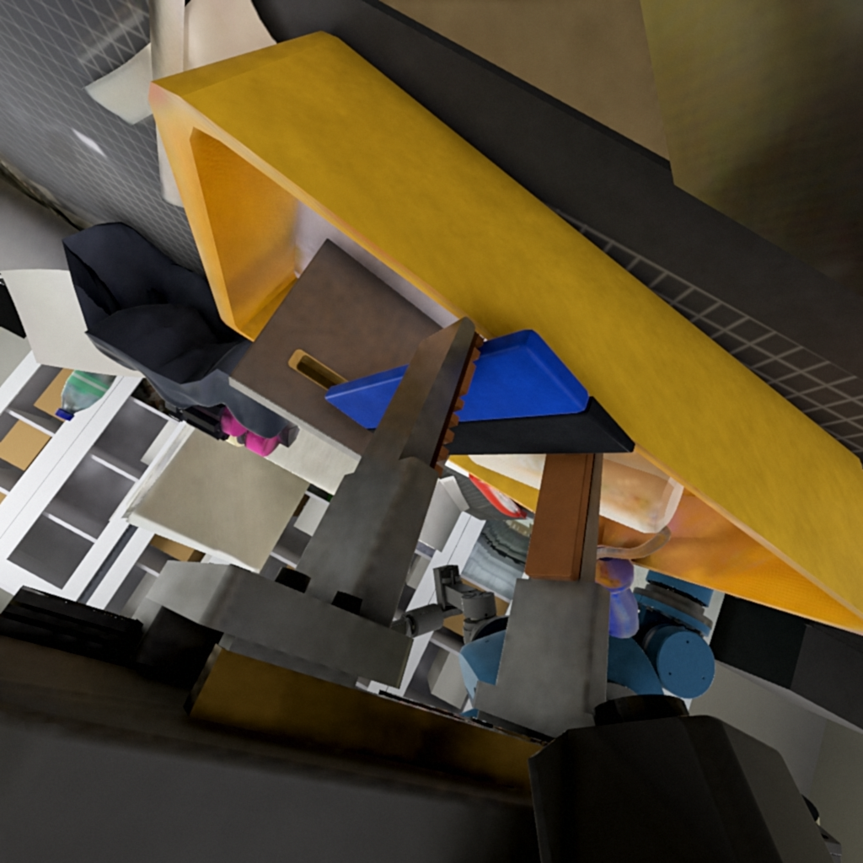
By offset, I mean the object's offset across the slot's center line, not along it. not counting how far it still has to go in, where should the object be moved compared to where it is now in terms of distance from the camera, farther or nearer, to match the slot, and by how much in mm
nearer, 1.6 mm

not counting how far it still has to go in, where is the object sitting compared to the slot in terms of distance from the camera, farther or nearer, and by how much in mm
farther, 1.6 mm

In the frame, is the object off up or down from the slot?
down

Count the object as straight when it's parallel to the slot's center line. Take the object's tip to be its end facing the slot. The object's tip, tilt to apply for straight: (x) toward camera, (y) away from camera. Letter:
y

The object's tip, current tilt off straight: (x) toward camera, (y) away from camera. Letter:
x

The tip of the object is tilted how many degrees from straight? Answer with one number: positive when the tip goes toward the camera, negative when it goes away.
+14°
